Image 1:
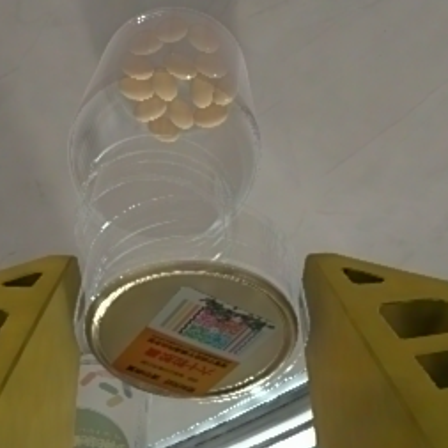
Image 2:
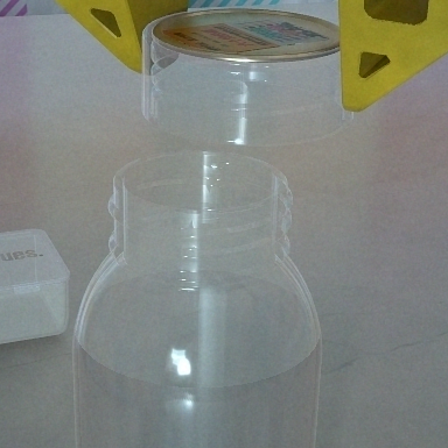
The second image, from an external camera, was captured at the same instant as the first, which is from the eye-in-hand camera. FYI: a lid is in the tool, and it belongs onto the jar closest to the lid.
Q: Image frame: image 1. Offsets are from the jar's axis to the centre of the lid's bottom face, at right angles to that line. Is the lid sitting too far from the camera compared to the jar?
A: No
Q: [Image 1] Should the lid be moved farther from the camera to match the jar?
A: Yes
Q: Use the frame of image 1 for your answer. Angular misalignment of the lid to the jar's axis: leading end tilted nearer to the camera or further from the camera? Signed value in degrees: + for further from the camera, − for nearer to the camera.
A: 0
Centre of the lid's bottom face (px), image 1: (192, 279)
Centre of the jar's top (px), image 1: (153, 240)
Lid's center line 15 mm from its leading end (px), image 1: (191, 341)
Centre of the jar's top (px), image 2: (200, 179)
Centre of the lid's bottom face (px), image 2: (247, 111)
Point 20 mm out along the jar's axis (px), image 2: (202, 77)
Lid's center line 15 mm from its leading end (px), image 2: (250, 31)
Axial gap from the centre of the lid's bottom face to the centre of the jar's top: 14.2 mm
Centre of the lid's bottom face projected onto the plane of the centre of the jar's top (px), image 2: (244, 182)
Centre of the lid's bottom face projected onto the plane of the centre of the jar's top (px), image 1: (193, 232)
